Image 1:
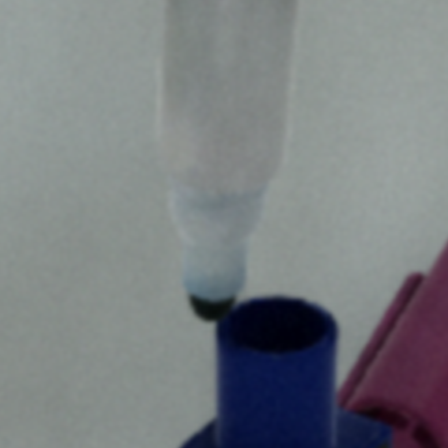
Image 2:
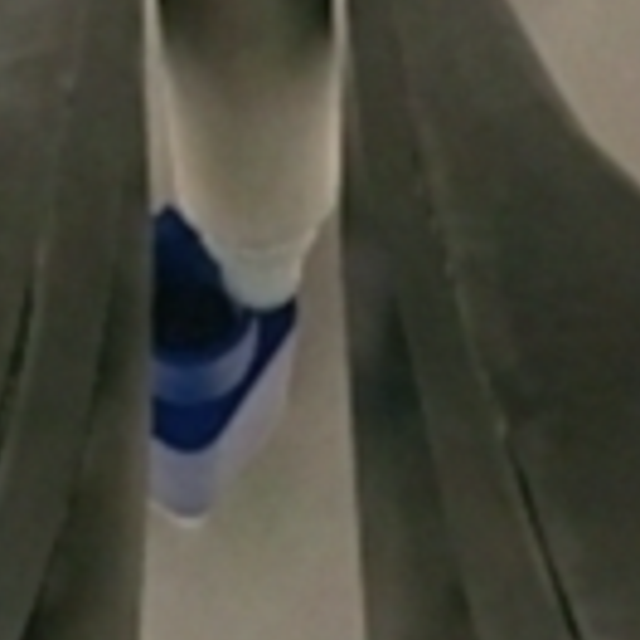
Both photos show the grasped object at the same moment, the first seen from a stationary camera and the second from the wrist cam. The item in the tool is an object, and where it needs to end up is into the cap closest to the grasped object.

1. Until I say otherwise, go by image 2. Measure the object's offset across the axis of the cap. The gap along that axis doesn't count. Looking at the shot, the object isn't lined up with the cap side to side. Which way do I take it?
Left
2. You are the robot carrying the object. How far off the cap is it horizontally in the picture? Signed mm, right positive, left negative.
+5 mm
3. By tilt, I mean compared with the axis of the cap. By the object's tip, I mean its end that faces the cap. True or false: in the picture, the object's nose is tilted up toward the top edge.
False
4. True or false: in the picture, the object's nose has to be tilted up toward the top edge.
True
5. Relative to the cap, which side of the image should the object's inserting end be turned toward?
Left
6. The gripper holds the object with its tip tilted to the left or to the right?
The tip is tilted to the right.
